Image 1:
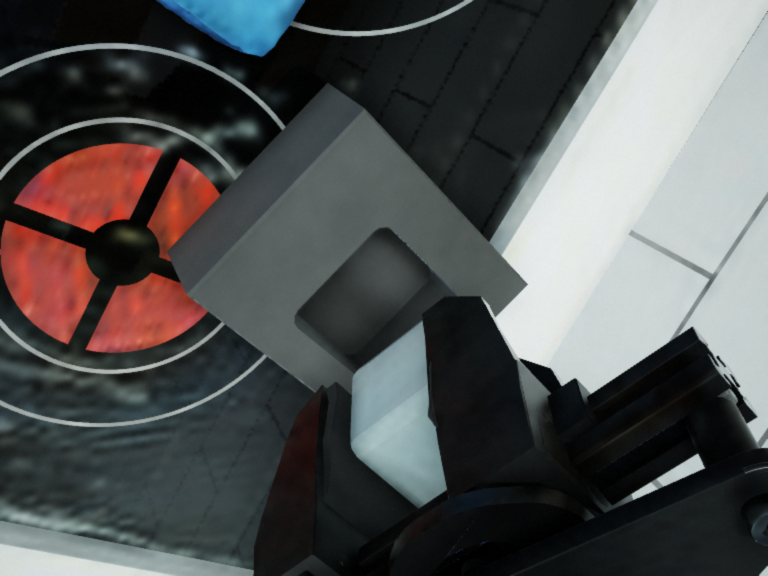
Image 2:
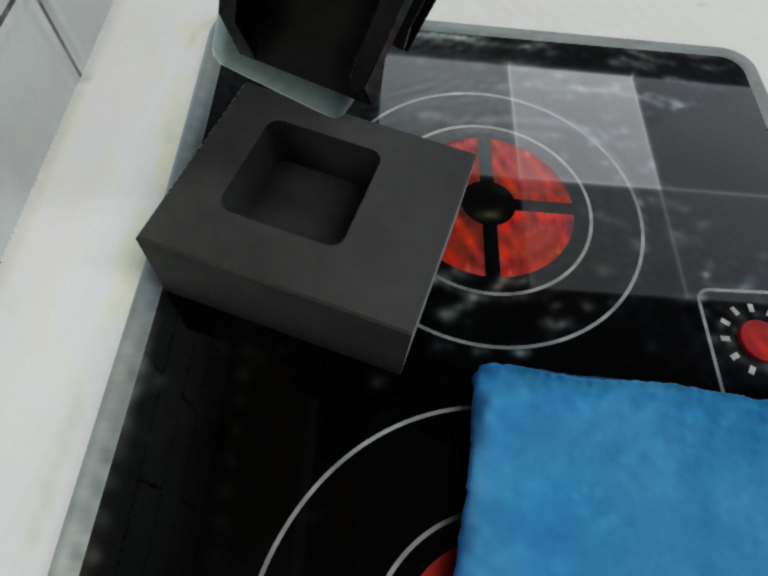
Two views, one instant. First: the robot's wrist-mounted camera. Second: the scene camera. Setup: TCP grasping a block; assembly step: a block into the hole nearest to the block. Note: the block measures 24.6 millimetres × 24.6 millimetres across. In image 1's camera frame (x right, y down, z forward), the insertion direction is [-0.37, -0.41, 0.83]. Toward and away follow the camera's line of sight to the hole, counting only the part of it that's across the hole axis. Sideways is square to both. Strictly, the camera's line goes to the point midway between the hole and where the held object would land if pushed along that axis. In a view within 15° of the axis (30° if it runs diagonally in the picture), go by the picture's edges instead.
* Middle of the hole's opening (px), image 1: [378, 309]
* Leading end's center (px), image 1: [435, 375]
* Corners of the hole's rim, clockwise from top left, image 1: [383, 221], [462, 298], [373, 389], [288, 320]
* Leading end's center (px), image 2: [297, 69]
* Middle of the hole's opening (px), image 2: [303, 178]
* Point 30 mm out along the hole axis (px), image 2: [294, 74]
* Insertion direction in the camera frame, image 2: [-0.07, 0.48, 0.87]
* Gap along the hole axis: 0.0315 m
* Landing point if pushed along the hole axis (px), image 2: [306, 180]
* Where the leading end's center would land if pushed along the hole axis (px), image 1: [376, 306]
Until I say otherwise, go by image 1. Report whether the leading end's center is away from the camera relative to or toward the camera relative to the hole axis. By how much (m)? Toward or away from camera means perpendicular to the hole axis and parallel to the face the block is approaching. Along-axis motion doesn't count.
Toward, 0.0007 m
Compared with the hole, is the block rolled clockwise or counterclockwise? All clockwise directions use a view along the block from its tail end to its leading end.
Counterclockwise
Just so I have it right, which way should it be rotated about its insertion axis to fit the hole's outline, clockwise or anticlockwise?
Clockwise
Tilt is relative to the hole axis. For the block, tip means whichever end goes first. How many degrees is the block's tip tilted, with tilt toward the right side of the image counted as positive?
20°
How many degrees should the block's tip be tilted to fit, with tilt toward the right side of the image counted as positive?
-20°
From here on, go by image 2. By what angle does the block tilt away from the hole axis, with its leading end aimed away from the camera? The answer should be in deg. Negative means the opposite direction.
-12
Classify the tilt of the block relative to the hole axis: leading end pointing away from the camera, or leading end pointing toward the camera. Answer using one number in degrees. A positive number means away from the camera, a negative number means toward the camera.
-12
